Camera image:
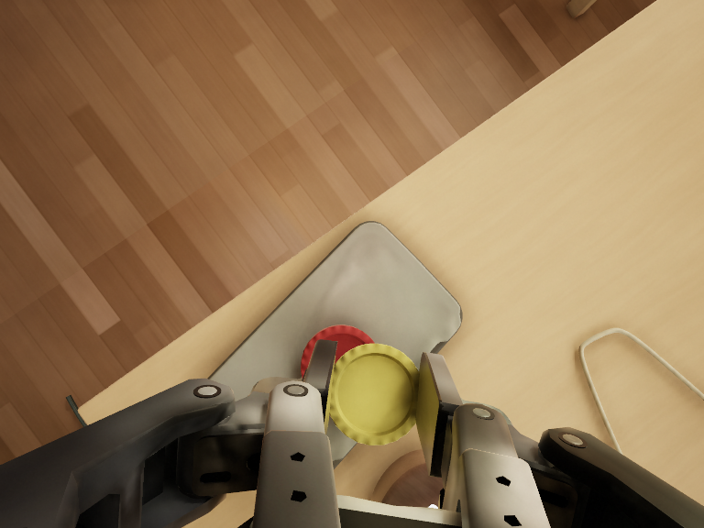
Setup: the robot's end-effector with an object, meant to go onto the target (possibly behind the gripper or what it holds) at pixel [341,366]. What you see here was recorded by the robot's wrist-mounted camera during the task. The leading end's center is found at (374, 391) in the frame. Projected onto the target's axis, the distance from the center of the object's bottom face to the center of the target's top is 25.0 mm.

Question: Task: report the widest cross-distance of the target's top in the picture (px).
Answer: 83 px
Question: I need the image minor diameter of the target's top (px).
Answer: 80 px
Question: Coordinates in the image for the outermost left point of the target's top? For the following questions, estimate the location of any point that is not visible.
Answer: (300, 367)
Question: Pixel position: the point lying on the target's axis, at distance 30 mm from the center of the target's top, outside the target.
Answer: (349, 381)
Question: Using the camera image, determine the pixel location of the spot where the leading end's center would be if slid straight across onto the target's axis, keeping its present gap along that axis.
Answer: (347, 378)
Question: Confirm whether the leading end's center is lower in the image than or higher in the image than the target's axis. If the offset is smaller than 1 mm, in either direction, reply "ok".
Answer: lower
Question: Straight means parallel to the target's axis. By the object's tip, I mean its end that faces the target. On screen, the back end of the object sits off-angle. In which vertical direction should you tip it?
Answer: Down
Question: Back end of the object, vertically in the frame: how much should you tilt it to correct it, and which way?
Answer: 6°, down
